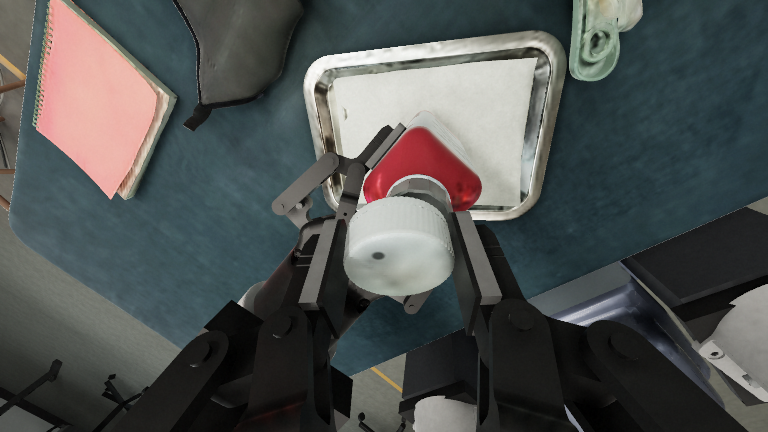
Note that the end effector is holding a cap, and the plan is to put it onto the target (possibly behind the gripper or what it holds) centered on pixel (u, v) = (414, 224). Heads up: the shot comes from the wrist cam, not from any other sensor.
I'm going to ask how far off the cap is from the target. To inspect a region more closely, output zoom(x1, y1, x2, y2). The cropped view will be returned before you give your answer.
zoom(300, 110, 510, 320)
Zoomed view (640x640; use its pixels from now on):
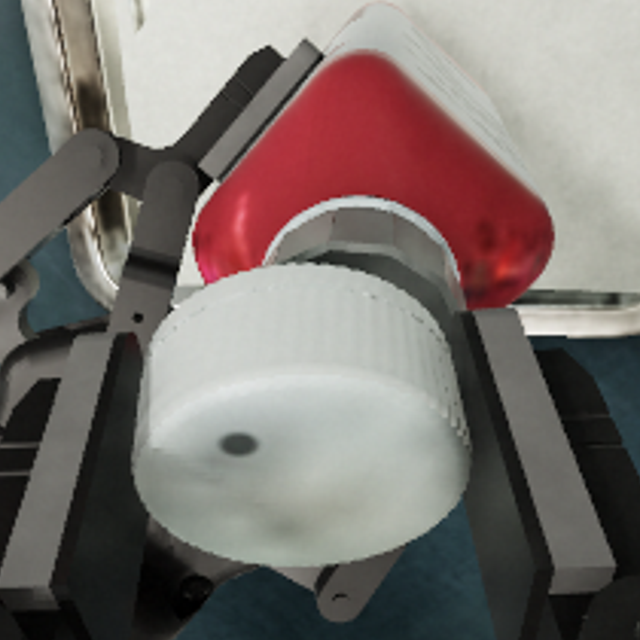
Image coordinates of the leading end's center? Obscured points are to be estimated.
x=296, y=377
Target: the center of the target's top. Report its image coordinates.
x=350, y=349
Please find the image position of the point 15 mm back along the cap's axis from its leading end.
x=300, y=469
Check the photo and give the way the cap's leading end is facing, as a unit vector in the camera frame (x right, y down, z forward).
[0.00, -0.70, 0.72]
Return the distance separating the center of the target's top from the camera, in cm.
11.7 cm
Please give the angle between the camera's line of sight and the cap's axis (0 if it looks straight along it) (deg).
48°
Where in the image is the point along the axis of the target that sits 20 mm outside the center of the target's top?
x=339, y=423
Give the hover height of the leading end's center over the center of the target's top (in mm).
13.8 mm
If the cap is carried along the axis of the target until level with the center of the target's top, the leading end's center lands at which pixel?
x=308, y=330
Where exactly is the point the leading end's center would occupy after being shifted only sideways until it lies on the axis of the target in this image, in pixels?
x=343, y=398
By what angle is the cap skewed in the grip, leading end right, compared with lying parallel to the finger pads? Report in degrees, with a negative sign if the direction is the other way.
-1
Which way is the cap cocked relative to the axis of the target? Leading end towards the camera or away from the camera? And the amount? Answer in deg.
towards, 16°
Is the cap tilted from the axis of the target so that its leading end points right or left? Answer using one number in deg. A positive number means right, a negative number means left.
-12
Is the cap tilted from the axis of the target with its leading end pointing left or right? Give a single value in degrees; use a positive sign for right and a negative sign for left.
-12
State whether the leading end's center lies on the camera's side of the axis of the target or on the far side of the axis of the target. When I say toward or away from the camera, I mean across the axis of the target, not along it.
camera's side
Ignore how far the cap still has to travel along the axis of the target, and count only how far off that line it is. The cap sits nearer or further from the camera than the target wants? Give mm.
Nearer, 1.8 mm.
